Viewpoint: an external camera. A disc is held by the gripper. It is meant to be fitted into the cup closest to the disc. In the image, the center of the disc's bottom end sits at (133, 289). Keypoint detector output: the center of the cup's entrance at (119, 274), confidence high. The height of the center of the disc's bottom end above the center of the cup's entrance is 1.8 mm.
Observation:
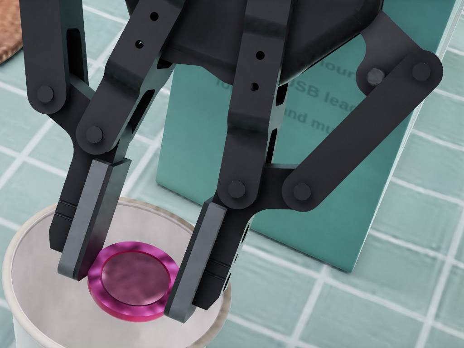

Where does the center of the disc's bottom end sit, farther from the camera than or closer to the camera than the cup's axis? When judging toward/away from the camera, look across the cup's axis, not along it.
closer
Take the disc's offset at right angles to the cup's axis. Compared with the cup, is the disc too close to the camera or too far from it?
Too close
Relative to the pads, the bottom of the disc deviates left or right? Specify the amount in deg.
0 deg
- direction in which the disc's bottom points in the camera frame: [-0.18, 0.70, 0.69]
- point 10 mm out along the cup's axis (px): (122, 253)
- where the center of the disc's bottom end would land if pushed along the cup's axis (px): (132, 293)
